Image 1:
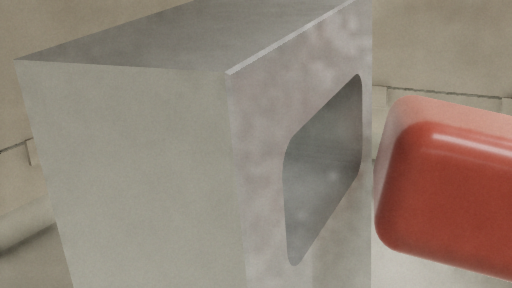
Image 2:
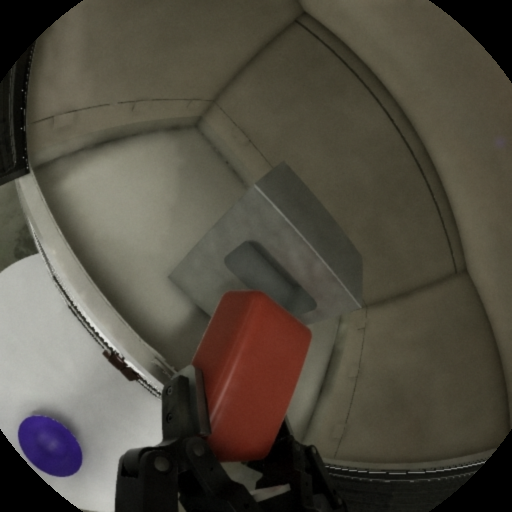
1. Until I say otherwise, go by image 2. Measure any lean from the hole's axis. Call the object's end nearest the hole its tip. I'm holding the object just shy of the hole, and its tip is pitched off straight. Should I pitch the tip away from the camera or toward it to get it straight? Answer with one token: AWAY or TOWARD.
AWAY
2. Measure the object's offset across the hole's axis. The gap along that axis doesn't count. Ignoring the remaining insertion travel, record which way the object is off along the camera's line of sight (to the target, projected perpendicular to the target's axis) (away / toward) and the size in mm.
Away, 8 mm
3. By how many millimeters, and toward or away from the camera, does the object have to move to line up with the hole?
8 mm toward the camera.
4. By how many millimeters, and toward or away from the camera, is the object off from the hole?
8 mm away from the camera.
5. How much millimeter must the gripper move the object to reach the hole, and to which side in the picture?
9 mm to the left
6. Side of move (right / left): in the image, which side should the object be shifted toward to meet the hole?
Left
